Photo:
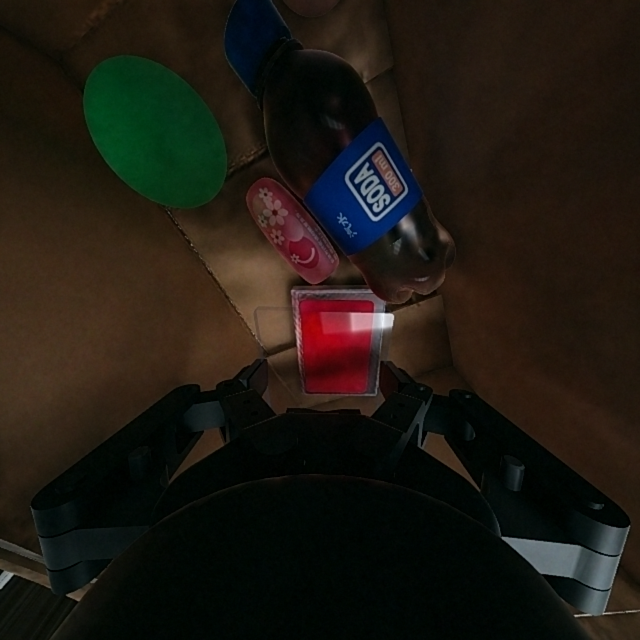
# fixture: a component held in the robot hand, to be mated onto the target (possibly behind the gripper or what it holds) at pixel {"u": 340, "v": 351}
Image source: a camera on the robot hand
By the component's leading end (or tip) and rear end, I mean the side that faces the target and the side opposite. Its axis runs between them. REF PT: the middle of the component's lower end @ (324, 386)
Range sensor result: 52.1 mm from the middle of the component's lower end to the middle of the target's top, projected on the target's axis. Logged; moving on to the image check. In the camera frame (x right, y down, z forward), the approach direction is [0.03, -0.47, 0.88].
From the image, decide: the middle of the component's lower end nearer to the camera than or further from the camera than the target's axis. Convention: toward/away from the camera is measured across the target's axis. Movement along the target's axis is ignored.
Nearer

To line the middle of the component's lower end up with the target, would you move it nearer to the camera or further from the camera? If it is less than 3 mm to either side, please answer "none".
Further

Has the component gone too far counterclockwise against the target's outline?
No

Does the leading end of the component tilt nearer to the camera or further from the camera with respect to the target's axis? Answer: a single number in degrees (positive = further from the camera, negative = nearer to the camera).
0

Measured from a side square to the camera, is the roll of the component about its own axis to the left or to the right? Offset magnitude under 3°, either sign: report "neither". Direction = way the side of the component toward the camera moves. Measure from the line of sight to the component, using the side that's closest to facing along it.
neither

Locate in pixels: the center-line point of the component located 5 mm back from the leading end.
(324, 391)

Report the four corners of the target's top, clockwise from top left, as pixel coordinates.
(295, 294), (388, 292), (374, 395), (304, 395)

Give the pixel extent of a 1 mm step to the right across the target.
1.0

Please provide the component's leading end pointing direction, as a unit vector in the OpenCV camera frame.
[0.02, -0.46, 0.89]

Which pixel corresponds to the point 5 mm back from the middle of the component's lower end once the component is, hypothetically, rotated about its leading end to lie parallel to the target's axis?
(324, 391)

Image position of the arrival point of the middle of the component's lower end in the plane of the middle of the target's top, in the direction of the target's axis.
(324, 345)
